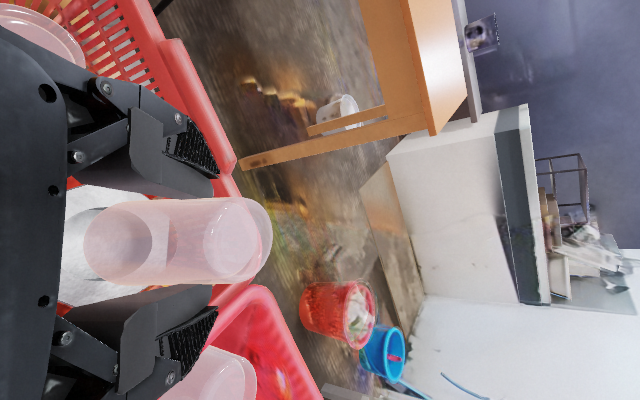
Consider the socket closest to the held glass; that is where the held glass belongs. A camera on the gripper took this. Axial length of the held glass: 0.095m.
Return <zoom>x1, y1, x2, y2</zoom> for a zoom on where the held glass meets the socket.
<zoom>0, 30, 370, 400</zoom>
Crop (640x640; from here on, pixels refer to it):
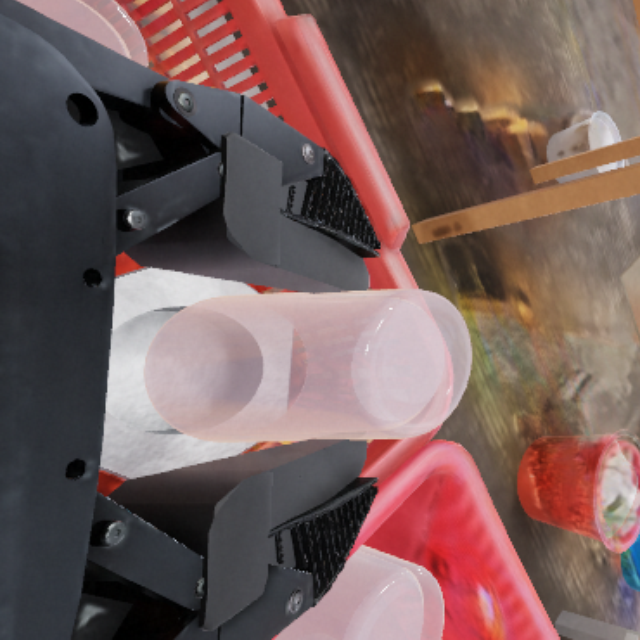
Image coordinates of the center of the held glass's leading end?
(237, 367)
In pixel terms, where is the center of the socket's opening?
(187, 369)
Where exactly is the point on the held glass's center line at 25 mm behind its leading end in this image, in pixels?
(280, 366)
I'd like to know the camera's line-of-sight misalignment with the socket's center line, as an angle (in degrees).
19.5
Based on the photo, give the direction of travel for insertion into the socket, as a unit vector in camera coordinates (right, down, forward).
[-0.81, 0.10, 0.58]
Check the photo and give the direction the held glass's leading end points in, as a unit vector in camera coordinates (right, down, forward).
[-0.90, 0.07, 0.43]
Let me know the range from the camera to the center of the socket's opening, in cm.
29.8 cm
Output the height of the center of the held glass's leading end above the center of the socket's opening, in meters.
0.0578
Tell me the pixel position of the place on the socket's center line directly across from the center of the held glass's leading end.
(246, 367)
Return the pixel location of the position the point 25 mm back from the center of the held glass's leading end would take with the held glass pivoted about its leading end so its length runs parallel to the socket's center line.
(268, 366)
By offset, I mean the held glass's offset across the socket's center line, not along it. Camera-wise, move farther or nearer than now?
Farther
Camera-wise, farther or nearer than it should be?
Nearer
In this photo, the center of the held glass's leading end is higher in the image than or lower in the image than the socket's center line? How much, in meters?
0.0003 m higher
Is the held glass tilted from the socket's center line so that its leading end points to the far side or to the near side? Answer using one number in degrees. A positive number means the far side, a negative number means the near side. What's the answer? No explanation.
-10.1
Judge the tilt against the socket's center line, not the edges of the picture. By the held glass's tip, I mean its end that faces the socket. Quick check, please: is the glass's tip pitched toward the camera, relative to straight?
Yes
